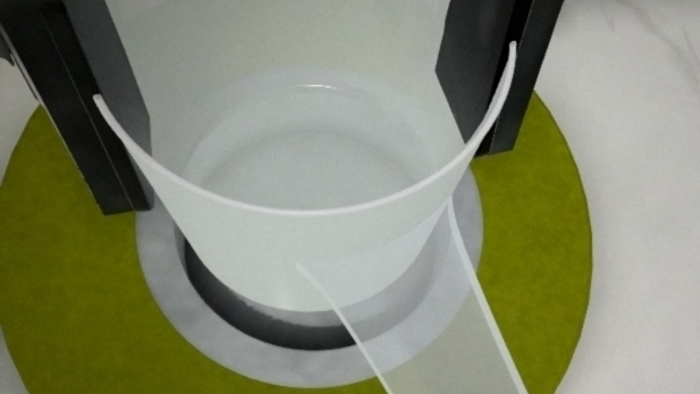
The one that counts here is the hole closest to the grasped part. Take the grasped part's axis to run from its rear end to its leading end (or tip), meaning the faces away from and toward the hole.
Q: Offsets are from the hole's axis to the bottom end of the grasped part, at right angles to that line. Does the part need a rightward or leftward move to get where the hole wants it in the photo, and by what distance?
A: Rightward, 1.5 mm

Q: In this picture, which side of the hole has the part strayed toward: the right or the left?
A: It has strayed toward the left.

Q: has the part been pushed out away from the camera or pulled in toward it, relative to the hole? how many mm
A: pushed out away from the camera, 1.7 mm

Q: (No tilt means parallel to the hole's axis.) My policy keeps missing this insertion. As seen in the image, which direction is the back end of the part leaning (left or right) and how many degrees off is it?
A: Left, 3 degrees
